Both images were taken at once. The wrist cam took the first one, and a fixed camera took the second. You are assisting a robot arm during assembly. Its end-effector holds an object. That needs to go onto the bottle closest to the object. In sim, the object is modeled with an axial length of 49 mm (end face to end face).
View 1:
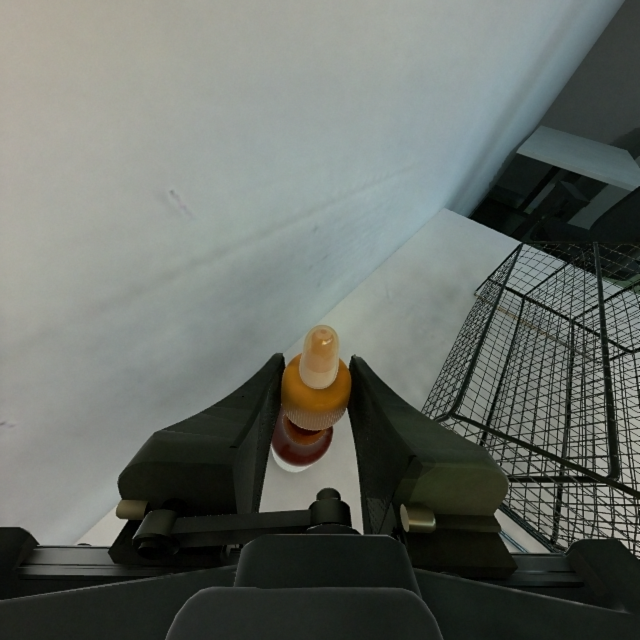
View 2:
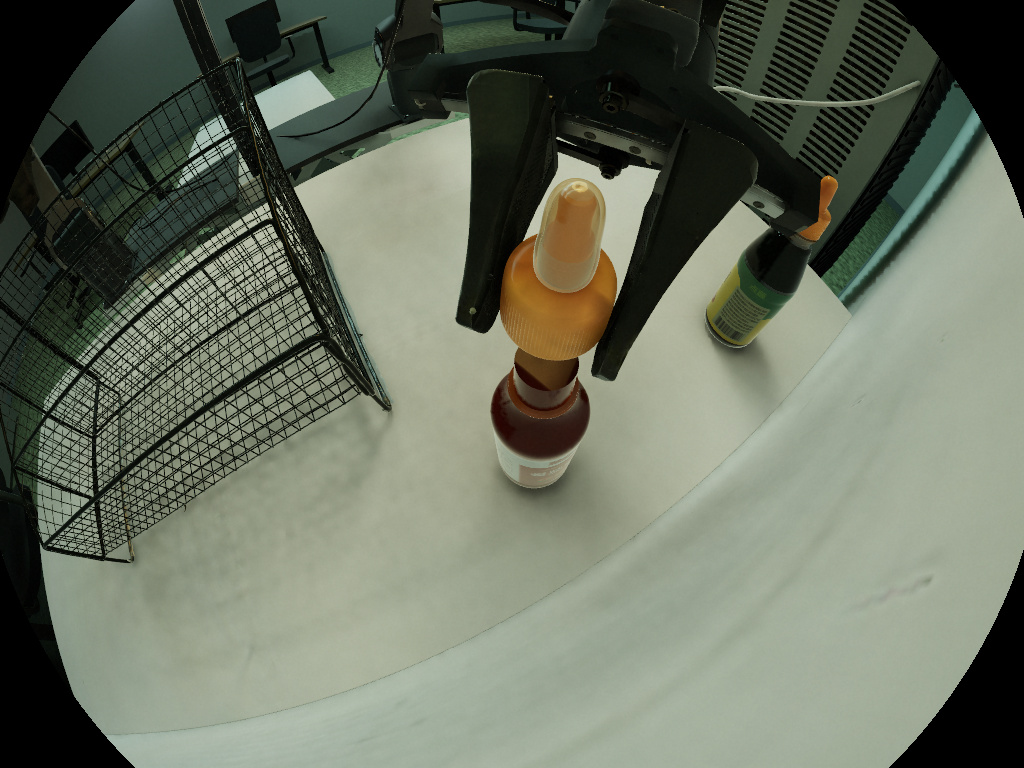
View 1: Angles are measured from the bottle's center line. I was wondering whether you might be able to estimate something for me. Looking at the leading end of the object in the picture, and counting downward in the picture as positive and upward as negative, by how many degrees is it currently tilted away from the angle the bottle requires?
+9°

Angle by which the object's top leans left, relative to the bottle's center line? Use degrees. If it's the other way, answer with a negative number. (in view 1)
4

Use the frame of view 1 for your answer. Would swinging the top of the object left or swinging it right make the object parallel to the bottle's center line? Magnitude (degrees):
Right, 4°
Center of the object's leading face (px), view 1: [314, 395]
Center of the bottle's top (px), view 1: [308, 413]
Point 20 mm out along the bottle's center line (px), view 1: [312, 403]
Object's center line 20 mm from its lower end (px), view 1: [317, 373]
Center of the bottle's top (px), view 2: [546, 361]
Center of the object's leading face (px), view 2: [554, 310]
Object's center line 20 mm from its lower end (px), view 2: [562, 274]
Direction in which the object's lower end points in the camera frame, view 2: [0.00, 0.27, 0.96]
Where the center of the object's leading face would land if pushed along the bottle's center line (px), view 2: [546, 361]
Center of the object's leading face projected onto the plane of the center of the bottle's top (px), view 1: [308, 413]
